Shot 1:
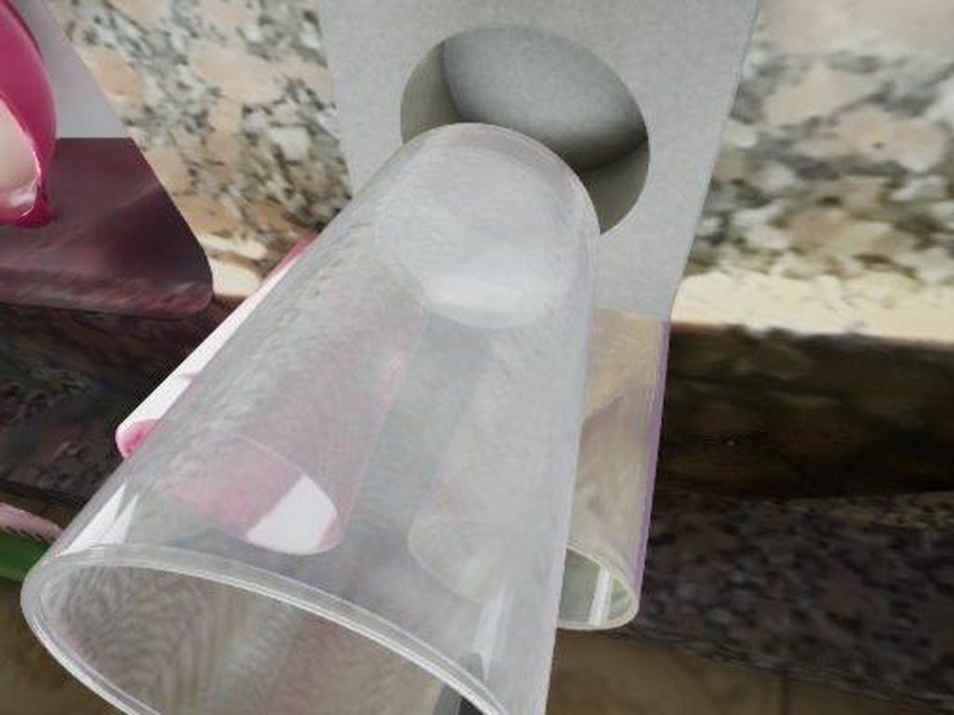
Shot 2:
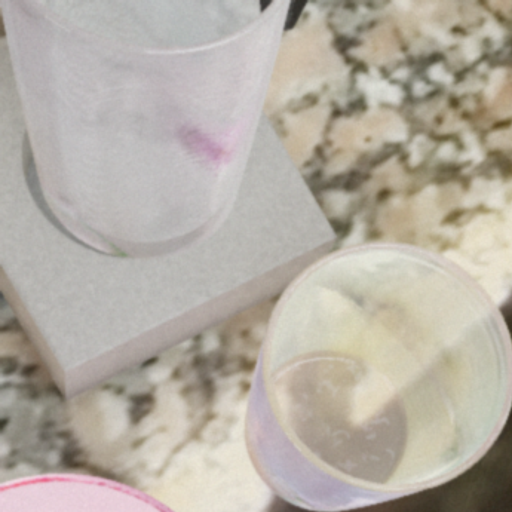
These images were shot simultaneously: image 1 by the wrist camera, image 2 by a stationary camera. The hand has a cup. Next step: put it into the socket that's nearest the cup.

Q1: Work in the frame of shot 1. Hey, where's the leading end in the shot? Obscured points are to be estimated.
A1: (484, 230)

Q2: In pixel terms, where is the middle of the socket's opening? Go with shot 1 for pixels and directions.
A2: (519, 150)

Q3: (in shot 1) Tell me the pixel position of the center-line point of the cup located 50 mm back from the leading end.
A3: (422, 372)

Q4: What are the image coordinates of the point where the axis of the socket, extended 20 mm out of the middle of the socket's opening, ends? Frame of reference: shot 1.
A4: (495, 203)

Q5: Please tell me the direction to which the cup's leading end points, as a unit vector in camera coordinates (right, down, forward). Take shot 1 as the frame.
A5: [0.24, -0.66, 0.71]

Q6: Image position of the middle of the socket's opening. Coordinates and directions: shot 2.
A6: (129, 160)

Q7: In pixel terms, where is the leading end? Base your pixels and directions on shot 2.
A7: (140, 176)

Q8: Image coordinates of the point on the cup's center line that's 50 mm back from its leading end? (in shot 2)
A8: (143, 81)

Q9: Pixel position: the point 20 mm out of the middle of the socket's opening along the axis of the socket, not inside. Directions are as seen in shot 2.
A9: (132, 136)

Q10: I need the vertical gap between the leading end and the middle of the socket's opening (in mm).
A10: 18 mm

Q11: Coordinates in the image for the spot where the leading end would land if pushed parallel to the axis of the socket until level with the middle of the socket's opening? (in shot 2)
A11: (137, 196)

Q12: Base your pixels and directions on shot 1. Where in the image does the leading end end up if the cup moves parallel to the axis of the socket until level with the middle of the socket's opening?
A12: (505, 184)

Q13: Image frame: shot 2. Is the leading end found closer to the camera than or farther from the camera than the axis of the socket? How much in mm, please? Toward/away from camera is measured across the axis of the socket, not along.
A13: closer, 11 mm

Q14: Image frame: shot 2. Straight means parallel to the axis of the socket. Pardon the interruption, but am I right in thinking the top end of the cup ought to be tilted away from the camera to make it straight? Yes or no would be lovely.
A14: No

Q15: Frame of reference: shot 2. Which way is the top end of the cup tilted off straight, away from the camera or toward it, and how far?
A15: Away from the camera, 10 degrees

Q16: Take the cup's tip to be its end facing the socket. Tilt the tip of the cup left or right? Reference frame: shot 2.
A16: Left

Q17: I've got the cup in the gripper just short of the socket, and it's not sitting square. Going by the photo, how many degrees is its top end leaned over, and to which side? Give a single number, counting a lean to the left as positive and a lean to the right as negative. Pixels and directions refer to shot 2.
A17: 2°
